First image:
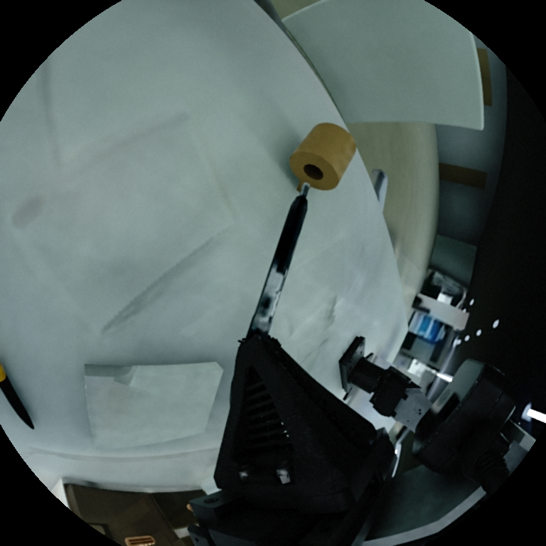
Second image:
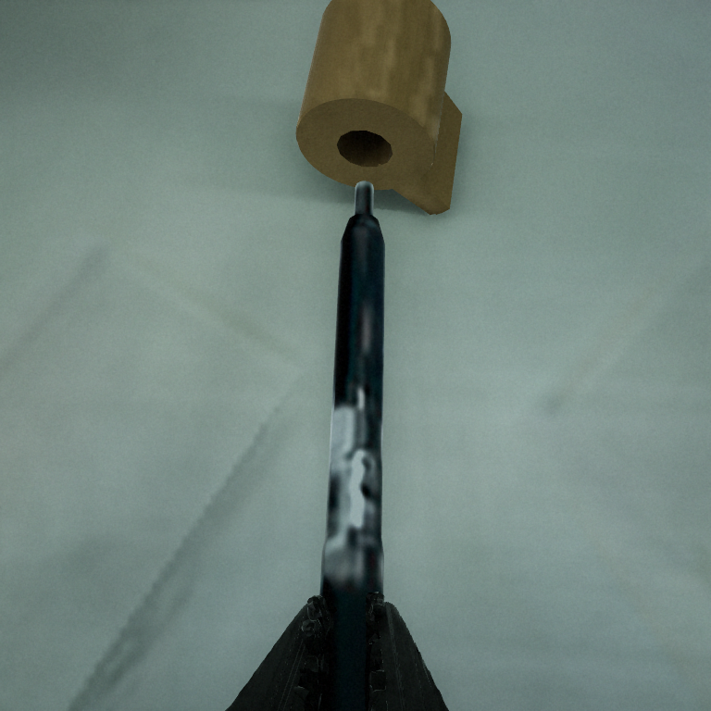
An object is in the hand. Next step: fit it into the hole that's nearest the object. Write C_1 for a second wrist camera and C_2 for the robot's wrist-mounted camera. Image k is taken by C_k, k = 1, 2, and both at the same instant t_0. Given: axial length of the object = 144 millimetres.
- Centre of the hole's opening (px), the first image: (313, 172)
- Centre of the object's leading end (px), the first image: (306, 184)
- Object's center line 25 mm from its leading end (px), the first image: (295, 218)
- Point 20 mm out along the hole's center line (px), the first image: (299, 194)
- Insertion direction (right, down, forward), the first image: [0.51, -0.85, 0.13]
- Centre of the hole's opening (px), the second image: (364, 149)
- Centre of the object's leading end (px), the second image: (364, 187)
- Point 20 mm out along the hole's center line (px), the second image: (351, 218)
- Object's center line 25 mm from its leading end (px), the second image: (361, 270)
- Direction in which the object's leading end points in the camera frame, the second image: [0.03, -0.90, 0.43]
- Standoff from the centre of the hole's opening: 0.0104 m
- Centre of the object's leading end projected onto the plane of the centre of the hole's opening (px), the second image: (370, 152)
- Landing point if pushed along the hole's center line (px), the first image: (313, 174)

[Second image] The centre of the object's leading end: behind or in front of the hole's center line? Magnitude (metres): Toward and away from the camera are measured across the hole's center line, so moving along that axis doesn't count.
0.0005 m behind

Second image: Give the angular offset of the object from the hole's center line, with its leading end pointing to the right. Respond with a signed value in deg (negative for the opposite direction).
-7

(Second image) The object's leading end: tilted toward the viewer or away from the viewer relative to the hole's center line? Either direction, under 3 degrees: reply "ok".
Away
